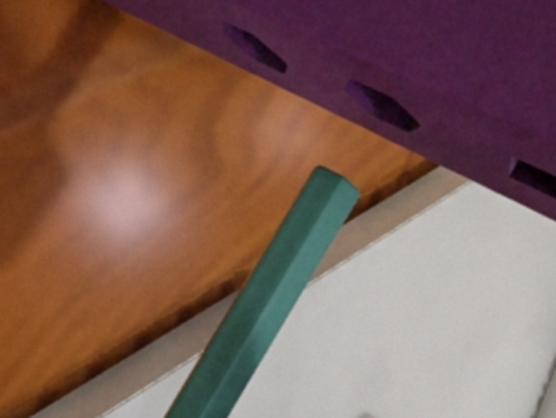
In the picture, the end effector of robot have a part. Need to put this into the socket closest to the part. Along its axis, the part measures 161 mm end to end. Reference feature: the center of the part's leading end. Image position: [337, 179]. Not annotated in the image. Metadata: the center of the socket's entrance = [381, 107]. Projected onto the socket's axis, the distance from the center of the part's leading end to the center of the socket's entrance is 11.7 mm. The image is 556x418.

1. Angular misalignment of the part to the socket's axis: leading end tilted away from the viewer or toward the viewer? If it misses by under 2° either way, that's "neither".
Away
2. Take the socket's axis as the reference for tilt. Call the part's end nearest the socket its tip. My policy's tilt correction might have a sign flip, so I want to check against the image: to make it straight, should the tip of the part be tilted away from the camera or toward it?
The tip should be tilted toward the camera.
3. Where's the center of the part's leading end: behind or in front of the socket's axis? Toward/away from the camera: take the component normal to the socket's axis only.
Behind
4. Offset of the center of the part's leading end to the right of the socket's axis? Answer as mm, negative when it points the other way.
-0.1
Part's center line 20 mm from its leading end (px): [269, 293]
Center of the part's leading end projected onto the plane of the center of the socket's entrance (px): [377, 111]
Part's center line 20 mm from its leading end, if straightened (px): [271, 292]
